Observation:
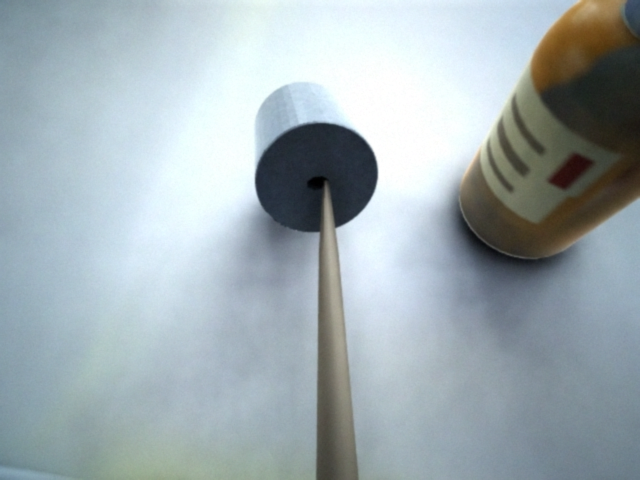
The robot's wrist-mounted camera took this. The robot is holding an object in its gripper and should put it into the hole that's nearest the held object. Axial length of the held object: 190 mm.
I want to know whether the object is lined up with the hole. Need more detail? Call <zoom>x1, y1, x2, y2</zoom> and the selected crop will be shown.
<zoom>270, 160, 370, 260</zoom>
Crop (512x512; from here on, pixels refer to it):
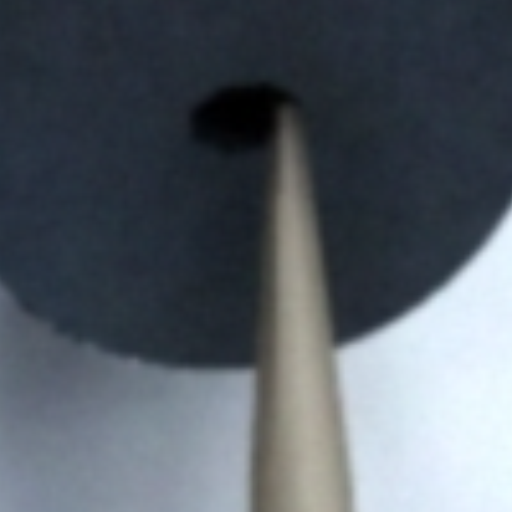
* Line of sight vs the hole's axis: 30°
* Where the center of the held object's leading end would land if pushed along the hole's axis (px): (282, 105)

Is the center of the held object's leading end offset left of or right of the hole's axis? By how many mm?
Right, 2.6 mm
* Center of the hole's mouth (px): (246, 118)
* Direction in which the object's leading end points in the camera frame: [-0.01, -0.68, 0.73]
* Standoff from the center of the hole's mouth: 2.1 mm
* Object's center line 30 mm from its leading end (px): (298, 421)

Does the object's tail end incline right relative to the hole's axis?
No

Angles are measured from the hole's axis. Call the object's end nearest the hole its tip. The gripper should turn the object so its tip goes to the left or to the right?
So the tip goes to the left.

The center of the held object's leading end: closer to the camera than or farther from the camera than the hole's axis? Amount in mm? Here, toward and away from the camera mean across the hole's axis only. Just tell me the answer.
Closer, 0.1 mm

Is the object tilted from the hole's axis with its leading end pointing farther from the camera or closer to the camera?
Closer
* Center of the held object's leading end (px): (286, 120)
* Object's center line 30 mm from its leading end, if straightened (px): (373, 380)
